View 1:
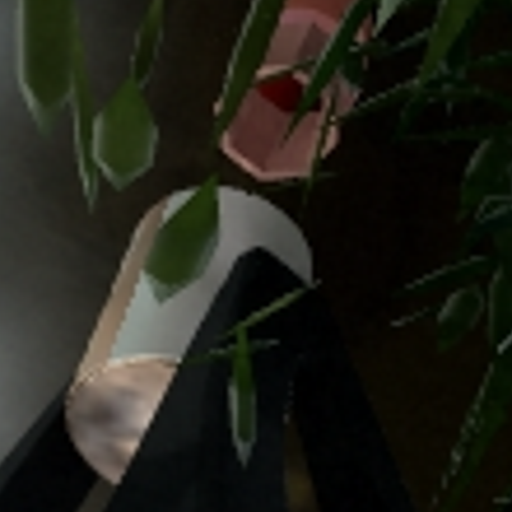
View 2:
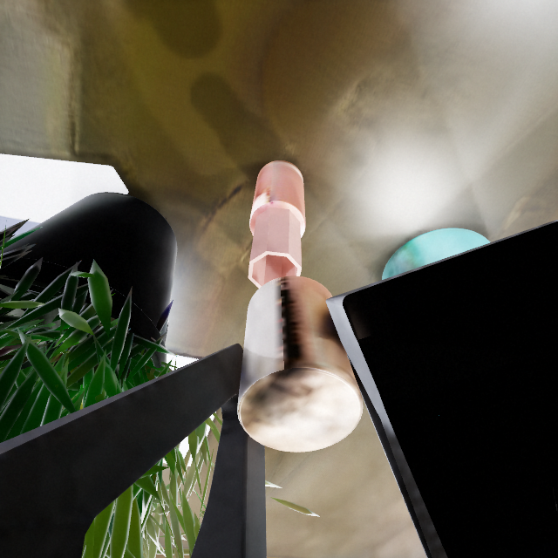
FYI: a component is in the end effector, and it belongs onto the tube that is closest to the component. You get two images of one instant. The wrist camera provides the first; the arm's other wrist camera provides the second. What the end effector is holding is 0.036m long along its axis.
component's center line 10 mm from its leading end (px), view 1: [209, 303]
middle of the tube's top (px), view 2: [274, 273]
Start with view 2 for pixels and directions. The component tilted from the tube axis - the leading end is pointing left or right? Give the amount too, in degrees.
2.5° left
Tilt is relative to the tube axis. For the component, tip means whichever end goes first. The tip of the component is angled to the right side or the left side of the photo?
It is angled to the left side.
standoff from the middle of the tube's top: 29.9 mm
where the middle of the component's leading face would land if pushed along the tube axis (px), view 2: [292, 252]
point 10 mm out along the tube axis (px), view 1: [267, 143]
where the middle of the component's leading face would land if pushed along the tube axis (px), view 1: [253, 184]
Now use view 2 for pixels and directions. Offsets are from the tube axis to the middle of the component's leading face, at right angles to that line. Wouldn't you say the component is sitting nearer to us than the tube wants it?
Yes
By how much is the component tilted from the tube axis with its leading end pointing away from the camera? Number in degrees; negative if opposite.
+10.8
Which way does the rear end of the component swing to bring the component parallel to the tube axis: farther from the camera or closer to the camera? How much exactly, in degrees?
10.8° farther
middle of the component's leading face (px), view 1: [222, 260]
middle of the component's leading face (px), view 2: [291, 313]
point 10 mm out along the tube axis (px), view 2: [273, 291]
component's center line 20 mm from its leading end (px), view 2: [295, 361]
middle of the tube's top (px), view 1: [275, 123]
